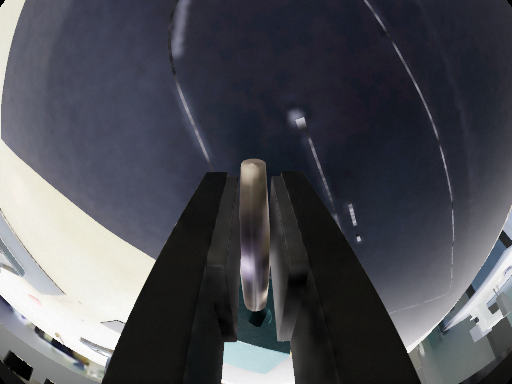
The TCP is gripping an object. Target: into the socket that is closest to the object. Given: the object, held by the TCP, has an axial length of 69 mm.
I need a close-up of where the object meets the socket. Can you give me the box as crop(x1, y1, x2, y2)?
crop(200, 230, 320, 350)
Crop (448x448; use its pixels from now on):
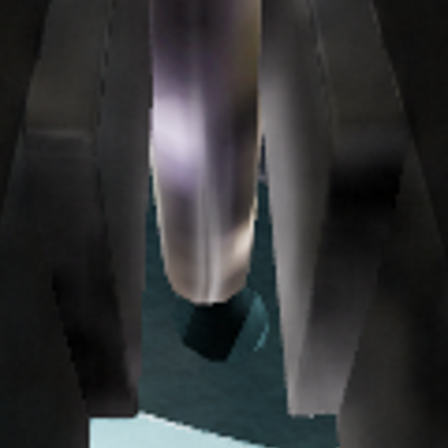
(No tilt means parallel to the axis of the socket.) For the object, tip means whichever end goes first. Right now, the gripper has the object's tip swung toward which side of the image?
Right
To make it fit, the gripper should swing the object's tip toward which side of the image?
Left
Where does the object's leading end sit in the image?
(207, 268)
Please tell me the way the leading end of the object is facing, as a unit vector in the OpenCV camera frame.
[0.01, 0.85, 0.53]
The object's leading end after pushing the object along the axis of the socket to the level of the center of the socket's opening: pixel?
(194, 305)
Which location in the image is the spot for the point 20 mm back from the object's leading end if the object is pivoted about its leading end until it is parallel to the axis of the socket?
(236, 182)
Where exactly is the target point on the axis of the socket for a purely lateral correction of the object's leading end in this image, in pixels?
(236, 282)
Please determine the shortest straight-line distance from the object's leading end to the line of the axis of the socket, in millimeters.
4.1
